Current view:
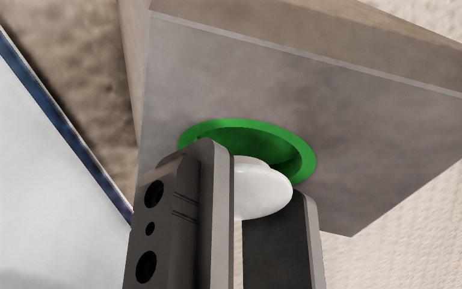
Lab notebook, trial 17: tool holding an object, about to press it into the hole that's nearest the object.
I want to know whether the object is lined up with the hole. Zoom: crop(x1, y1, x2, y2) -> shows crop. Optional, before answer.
crop(150, 30, 390, 270)
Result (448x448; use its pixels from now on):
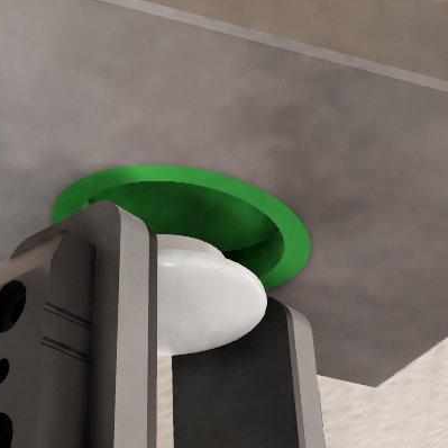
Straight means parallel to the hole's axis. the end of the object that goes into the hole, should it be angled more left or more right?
right
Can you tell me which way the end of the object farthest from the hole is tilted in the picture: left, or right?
Right
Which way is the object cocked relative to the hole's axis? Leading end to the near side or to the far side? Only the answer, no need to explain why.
far side
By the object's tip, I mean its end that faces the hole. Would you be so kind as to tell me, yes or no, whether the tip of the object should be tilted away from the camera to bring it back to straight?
No
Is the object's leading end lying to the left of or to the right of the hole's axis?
left
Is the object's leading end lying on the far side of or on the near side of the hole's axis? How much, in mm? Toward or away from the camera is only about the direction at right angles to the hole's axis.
1.6 mm to the far side
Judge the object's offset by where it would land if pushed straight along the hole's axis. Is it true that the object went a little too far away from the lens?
Yes
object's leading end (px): (161, 269)
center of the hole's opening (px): (179, 239)
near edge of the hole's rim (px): (188, 183)
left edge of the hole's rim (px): (76, 223)
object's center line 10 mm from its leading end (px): (162, 331)
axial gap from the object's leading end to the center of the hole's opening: 4.4 mm
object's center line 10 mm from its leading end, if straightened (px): (151, 332)
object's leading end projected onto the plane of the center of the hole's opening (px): (165, 242)
